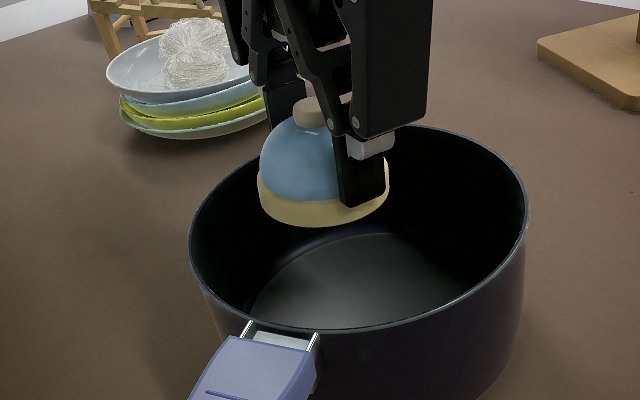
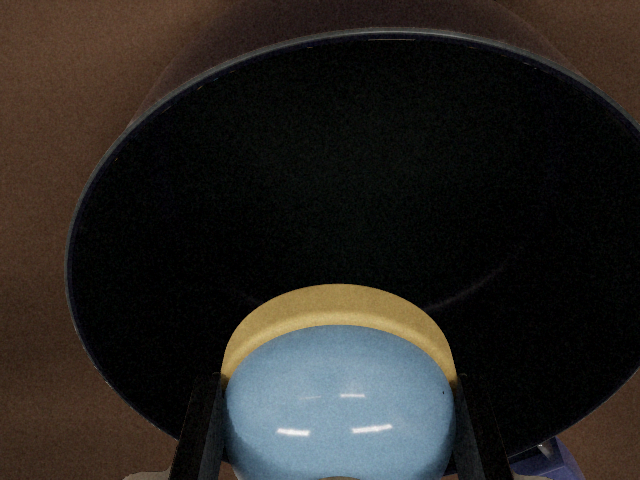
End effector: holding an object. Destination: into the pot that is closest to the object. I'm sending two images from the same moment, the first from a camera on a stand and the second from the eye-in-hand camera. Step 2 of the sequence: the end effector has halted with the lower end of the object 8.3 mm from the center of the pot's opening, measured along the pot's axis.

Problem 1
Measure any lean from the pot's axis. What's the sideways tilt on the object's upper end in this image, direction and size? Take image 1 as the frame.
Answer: Right, 4°

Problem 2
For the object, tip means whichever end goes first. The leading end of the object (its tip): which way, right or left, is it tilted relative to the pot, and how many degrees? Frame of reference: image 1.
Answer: Left, 4°

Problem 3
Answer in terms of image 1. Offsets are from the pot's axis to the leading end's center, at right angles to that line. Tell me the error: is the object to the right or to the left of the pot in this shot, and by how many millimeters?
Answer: To the left, 12 millimeters

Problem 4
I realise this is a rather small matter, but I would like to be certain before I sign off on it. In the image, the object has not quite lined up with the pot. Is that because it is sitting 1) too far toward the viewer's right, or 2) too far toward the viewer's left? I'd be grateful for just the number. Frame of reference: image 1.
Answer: 2

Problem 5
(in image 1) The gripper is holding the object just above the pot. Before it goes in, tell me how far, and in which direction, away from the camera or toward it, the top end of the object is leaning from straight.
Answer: 3 degrees, away from the camera

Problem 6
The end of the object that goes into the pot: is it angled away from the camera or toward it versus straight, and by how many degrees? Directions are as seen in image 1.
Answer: Toward the camera, 3°

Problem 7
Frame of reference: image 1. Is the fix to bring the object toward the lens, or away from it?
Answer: Toward the lens, 4 mm.
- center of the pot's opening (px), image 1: (351, 205)
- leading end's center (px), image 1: (324, 191)
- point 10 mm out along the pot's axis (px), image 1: (348, 188)
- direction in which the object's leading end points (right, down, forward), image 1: [0.10, 0.85, 0.52]
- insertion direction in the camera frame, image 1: [0.17, 0.81, 0.56]
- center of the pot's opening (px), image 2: (369, 329)
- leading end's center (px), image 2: (337, 372)
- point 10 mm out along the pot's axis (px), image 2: (371, 356)
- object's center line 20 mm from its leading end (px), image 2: (338, 430)
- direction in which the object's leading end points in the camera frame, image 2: [0.02, -0.54, 0.84]
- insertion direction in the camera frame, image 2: [0.00, -0.61, 0.79]
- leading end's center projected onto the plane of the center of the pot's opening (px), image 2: (336, 350)
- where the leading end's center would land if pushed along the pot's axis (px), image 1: (327, 204)
